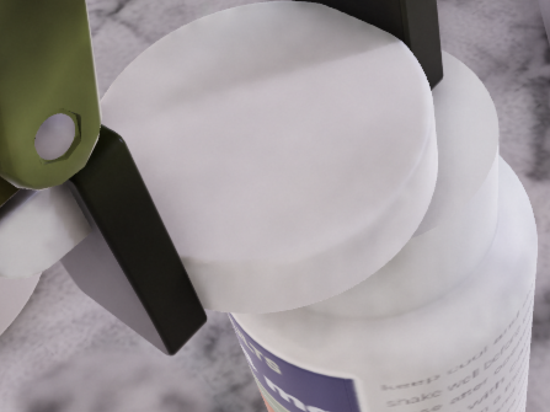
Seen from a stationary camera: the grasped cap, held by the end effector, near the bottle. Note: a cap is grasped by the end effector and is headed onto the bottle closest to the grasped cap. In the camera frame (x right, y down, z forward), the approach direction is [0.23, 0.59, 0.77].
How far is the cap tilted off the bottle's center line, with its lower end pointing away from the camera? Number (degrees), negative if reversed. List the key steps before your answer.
Lower end at [266, 170]
10 mm back along its center line: [252, 123]
If it were straight, that would be at [253, 124]
The difference has a component of 0.7 px further from the camera
At about 5.6 px/mm, that's 0.7 / 5.6 = 0.1 mm
Its top leans asin(0.1 / 10) = 1° that way, so its lower end points nearer to the camera
Answer: -1
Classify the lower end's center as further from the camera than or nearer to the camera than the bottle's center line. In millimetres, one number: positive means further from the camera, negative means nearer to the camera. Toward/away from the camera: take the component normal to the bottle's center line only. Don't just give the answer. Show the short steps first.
Lower end at [266, 170], bottle at [351, 133]
Gap along the axis ≈ 3.0 mm
Pushed straight on, it lands at [270, 183]
Its miss has a component of 31.8 px nearer to the camera
Scale that way ≈ 5.36 px/mm
Offset = 31.8 / 5.36 = 5.9 mm
Answer: -5.9
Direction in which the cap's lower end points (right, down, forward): [0.24, 0.60, 0.77]
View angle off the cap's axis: 40 degrees
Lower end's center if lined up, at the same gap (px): [349, 119]
